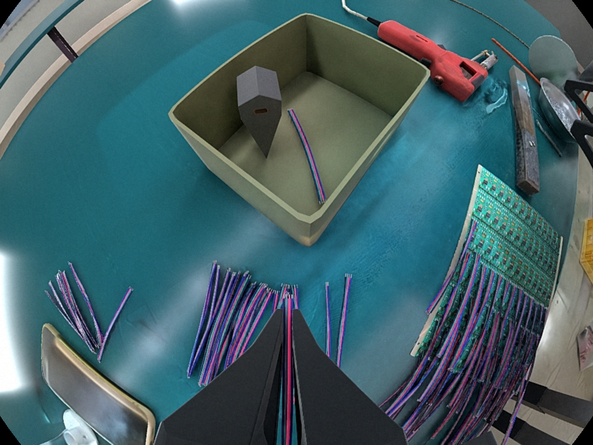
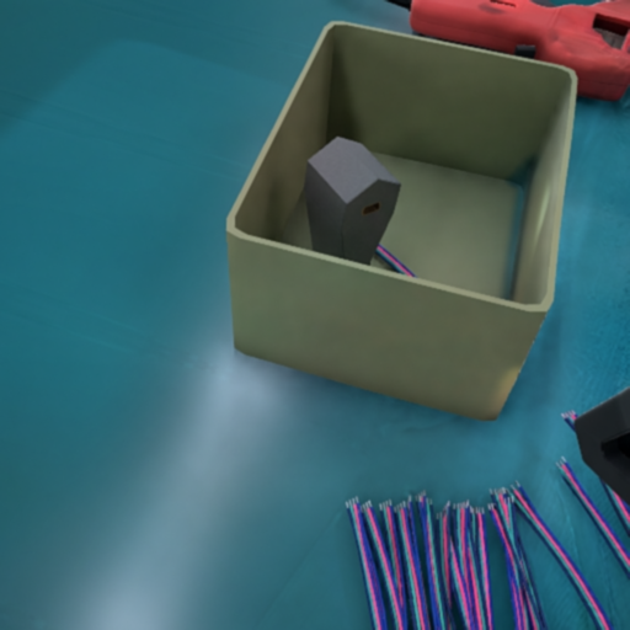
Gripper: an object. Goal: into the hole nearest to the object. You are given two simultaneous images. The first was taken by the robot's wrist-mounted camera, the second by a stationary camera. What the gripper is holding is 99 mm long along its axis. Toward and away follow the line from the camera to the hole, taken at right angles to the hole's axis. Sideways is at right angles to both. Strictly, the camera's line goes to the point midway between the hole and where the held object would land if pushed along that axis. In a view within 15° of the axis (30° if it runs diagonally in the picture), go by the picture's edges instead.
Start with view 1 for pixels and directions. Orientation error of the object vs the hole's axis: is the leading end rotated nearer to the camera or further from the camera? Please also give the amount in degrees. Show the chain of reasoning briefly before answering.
If it were straight, the object would be seen about 92° from end-on
It's seen about 82° from end-on
Its rear end leans 92 - 82 = 10° nearer to the camera, so its leading end points further from the camera
So: Further, 10 degrees
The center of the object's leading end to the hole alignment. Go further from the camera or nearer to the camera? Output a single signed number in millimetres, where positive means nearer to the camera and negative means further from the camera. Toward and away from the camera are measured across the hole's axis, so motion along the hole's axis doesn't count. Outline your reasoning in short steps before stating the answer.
View 1: leading end at (288, 294), hole at (260, 111)
View 2: leading end at (566, 412), hole at (371, 208)
Let g be the gap along the axis, d the offset away from view 1's camera, and s the offset to the right in view 1
s ≈ 0.0 mm
In view 1 it looks 80.7 mm out along the axis: 0.75 g + 0.66 d = 80.7
In view 2 it looks 1.7 mm across the axis (right is positive): -0.62 d + 0.79 s = 1.7
Solving: g = 110.0 mm, d = -2.7 mm
So: -2.7
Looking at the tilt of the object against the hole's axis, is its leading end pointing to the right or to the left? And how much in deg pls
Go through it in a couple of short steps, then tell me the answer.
Leading end at (288, 294)
50 mm back along its center line: (284, 397)
If it were straight, that would be at (305, 389)
The difference has a component of 20.8 px to the left
At about 2.12 px/mm, that's 20.8 / 2.12 = 9.8 mm
Its rear end leans asin(9.8 / 50) = 11° that way, so its leading end points to the right
So: Right, 11 degrees
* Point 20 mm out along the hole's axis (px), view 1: (264, 136)
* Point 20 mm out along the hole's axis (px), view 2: (401, 240)
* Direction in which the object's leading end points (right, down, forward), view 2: [-0.37, -0.62, 0.70]
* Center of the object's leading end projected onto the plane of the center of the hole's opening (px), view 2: (372, 203)
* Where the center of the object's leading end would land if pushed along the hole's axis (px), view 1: (260, 108)
